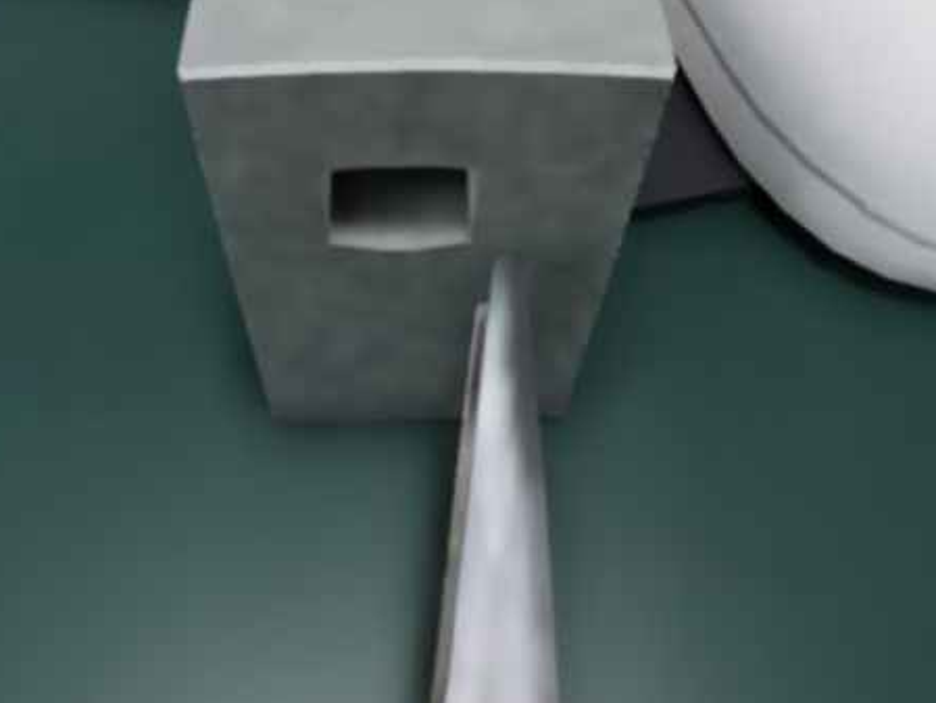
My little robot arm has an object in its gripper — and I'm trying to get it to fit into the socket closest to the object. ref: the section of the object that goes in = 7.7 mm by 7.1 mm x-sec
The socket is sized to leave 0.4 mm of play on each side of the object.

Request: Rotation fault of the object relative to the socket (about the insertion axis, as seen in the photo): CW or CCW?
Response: CW
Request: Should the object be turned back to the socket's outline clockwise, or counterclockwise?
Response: counterclockwise
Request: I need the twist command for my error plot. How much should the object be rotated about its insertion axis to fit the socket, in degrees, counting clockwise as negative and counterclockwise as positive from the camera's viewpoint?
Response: 6°
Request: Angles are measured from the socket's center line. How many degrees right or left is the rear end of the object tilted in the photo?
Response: 4° left.
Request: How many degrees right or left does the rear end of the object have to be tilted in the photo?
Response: 4° right.
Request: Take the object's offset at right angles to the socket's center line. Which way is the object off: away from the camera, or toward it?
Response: away
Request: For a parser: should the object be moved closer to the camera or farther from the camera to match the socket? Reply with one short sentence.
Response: It should be moved closer to the camera.
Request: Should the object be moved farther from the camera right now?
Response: No
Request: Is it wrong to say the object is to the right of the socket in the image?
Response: No
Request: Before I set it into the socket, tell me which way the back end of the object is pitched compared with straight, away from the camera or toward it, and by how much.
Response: Away from the camera by 4°
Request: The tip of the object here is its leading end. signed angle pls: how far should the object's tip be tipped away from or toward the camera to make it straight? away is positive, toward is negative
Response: +4°
